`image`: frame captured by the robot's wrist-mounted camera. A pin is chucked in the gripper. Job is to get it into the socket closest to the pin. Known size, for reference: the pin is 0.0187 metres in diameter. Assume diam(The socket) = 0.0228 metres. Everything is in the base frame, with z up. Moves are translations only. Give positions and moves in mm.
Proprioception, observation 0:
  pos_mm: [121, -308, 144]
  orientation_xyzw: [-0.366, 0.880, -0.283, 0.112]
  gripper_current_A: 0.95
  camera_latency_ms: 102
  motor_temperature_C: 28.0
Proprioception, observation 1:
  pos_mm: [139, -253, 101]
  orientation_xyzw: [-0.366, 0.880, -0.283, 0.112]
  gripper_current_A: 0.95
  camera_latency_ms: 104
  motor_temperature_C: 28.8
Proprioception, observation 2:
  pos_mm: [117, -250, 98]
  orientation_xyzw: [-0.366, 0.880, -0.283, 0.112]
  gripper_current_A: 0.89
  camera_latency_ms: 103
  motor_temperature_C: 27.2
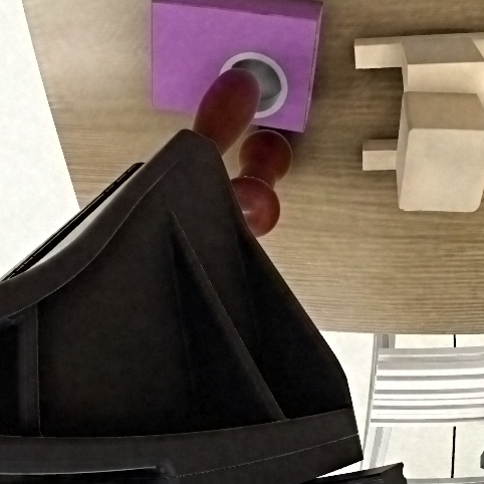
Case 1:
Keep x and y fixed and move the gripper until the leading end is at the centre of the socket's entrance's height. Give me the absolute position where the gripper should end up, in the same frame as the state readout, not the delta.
[117, -250, 89]

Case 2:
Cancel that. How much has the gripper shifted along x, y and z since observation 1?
[-22, 3, -3]

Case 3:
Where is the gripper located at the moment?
[117, -250, 98]
